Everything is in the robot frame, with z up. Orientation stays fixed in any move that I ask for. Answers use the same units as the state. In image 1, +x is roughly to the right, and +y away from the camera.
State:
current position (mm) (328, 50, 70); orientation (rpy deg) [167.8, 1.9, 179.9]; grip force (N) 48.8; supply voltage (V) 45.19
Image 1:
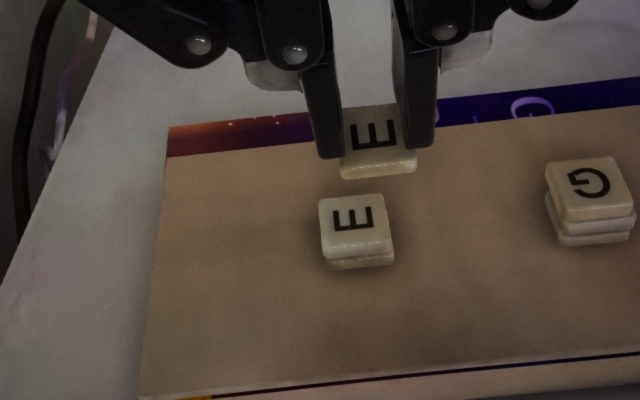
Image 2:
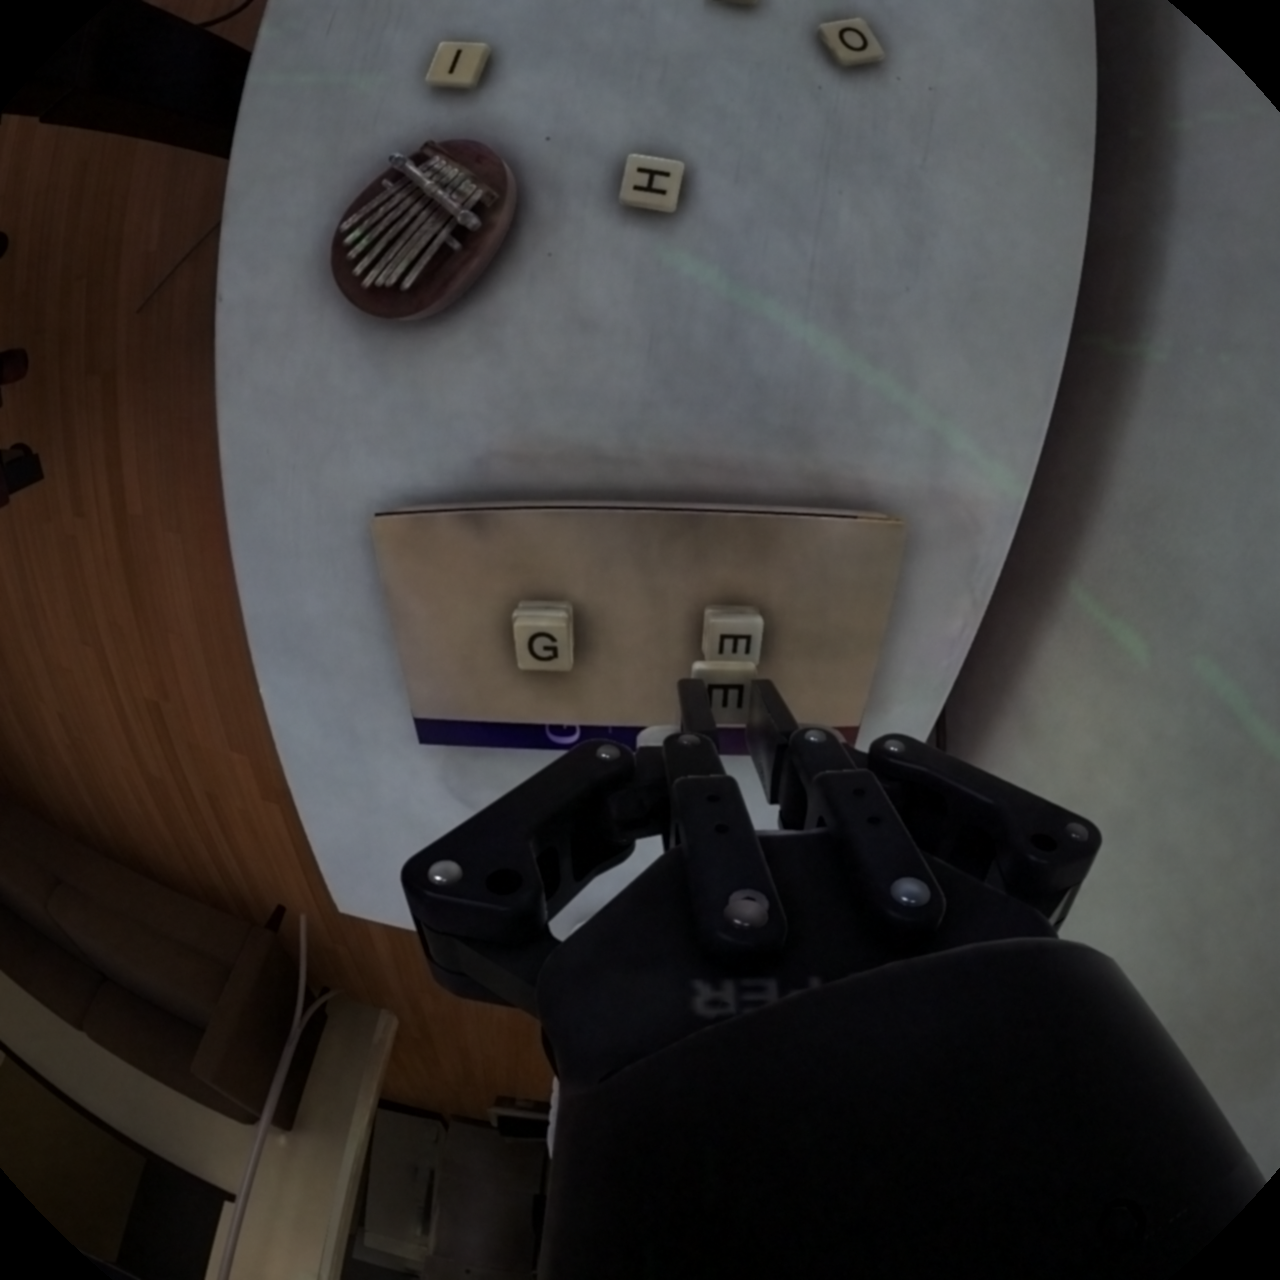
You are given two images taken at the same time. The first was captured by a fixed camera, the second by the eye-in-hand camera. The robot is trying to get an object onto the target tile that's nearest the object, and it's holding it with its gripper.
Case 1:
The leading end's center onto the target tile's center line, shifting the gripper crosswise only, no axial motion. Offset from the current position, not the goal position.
(-7, -1, 0)
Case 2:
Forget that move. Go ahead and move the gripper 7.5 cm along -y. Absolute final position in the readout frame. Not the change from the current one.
(328, -25, 70)
